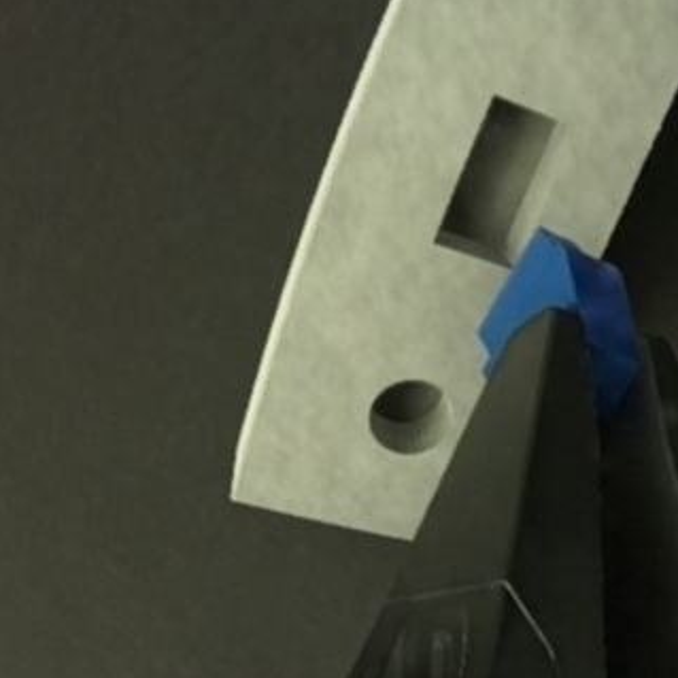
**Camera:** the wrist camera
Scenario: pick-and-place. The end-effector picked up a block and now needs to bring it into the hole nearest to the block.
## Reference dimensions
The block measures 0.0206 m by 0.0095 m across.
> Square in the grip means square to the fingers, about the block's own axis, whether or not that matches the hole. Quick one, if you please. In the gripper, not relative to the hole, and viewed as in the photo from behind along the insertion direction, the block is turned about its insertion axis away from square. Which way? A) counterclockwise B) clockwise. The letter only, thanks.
B
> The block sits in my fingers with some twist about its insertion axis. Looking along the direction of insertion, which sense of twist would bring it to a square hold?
Counterclockwise
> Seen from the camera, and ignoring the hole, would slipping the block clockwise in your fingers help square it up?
No
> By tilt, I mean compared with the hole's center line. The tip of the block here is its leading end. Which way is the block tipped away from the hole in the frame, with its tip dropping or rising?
rising
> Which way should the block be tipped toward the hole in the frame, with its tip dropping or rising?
dropping
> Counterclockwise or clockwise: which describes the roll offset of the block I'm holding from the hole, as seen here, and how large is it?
Clockwise, 6°.
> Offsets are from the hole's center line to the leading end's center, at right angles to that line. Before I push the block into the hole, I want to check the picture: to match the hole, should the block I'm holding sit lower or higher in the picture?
higher
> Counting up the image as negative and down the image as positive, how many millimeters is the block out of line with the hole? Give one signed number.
+9.3 mm
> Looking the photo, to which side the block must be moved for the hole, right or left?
Right
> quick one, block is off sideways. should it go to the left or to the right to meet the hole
to the right
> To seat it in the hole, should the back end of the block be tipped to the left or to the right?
left
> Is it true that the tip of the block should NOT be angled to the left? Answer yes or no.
yes
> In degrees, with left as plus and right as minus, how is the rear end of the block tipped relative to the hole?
-5°
